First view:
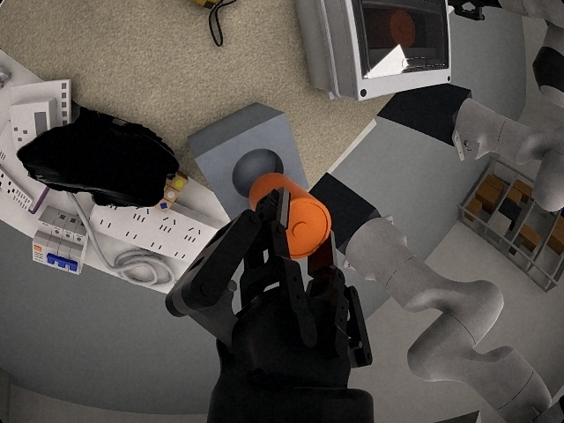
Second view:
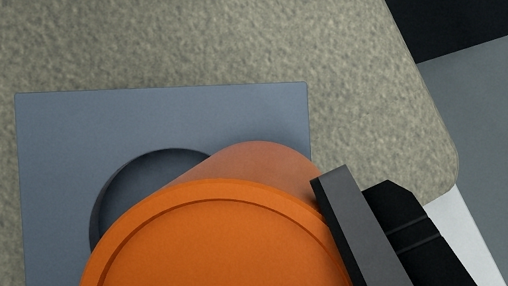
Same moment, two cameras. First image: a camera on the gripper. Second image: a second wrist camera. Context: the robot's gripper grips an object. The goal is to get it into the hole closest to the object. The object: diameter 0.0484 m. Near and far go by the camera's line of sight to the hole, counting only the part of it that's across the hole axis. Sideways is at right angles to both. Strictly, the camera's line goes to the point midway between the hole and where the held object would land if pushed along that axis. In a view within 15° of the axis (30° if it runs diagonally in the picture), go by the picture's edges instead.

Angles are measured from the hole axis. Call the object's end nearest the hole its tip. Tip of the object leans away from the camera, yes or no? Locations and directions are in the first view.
Yes

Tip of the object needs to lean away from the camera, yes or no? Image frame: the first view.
No

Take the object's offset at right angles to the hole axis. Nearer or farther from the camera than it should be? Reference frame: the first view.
farther

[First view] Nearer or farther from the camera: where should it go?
nearer

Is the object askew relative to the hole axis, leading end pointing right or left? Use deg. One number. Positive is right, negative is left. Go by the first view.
0.0

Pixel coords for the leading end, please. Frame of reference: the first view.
(272, 195)

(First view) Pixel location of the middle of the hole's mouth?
(258, 174)

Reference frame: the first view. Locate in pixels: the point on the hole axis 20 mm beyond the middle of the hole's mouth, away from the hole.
(266, 183)

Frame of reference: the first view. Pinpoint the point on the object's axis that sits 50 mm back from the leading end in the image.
(287, 214)

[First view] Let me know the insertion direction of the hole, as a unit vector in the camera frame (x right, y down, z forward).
[-0.42, -0.51, 0.75]

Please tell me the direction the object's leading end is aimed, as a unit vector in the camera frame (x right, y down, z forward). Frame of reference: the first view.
[-0.28, -0.36, 0.89]

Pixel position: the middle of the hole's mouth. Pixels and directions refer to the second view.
(175, 231)

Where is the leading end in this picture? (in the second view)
(258, 217)

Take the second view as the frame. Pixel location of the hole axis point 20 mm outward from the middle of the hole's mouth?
(175, 243)

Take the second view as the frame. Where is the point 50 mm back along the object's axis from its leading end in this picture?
(241, 269)

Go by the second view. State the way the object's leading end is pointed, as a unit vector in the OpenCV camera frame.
[0.08, -0.08, 0.99]

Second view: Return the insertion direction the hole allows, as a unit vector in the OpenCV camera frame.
[-0.16, 0.00, 0.99]

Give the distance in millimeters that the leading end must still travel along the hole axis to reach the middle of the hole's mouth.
6.1 mm

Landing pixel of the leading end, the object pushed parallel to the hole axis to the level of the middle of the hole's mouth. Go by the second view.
(254, 215)

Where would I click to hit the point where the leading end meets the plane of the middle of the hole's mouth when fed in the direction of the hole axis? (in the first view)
(270, 193)
